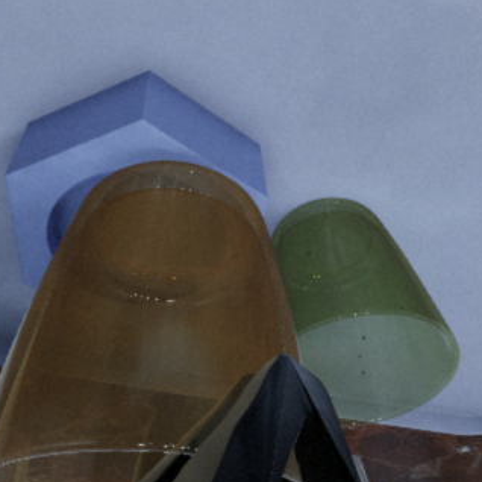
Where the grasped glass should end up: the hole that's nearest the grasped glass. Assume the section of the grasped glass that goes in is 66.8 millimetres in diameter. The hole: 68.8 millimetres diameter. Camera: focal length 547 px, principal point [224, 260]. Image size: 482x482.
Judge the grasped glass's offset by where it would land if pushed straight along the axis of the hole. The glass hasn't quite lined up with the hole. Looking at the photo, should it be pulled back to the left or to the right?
It should be pulled back to the left.
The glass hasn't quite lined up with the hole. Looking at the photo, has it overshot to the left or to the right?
It has overshot to the right.
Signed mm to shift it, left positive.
12.0 mm
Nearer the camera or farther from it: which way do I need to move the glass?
Farther from it.
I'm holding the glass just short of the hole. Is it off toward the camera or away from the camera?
It's off toward the camera.
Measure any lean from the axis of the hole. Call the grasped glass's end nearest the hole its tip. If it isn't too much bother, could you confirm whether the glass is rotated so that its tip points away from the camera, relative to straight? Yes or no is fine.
No
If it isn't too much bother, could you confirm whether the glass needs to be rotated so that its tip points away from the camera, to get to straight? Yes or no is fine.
Yes
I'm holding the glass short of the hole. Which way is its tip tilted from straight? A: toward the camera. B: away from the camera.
A
